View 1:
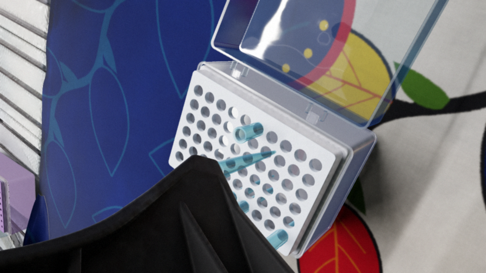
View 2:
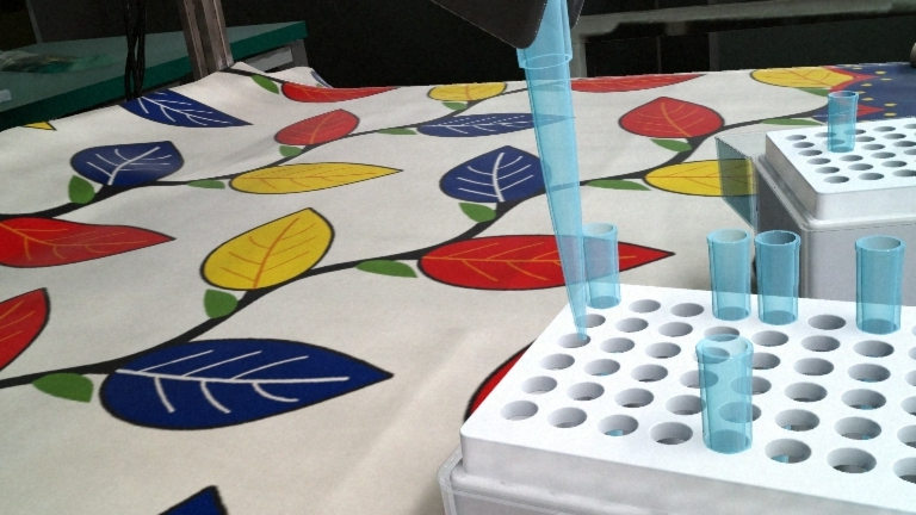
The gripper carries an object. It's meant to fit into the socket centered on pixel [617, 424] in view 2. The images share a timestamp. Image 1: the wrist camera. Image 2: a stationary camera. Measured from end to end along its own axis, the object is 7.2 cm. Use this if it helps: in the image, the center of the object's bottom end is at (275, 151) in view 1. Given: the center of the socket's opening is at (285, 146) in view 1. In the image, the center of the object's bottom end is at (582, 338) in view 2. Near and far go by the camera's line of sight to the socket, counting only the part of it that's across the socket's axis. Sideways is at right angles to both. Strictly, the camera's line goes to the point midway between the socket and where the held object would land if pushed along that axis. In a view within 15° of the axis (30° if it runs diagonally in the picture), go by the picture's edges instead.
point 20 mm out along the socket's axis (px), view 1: (267, 154)
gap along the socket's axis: 20.3 mm
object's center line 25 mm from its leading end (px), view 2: (566, 214)
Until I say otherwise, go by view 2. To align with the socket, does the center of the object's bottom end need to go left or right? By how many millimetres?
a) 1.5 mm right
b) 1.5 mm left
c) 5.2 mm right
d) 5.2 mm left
c
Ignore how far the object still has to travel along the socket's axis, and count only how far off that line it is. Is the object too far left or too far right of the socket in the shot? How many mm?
Left, 5.2 mm
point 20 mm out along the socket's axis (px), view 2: (610, 331)
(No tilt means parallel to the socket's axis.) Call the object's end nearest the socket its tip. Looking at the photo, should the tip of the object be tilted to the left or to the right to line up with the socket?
To the left.
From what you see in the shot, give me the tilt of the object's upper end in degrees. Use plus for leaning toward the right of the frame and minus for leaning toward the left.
-2°
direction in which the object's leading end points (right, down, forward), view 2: [0.17, 0.89, 0.42]
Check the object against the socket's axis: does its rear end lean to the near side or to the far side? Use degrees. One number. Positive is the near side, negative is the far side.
4
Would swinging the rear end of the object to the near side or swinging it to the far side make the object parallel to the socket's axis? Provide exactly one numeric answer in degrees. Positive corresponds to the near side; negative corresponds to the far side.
-4
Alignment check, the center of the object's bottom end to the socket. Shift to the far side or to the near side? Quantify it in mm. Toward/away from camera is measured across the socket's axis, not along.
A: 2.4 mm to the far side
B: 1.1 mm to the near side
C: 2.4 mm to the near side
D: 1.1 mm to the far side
A
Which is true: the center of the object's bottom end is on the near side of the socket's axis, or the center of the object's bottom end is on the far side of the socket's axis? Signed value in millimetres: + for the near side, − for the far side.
2.4
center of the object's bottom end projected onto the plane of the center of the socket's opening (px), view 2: (590, 432)
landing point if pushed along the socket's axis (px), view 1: (293, 144)
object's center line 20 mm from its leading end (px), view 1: (255, 158)
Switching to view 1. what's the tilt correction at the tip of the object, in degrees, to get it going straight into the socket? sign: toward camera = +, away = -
+4°
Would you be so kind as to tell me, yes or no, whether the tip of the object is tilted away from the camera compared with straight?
Yes
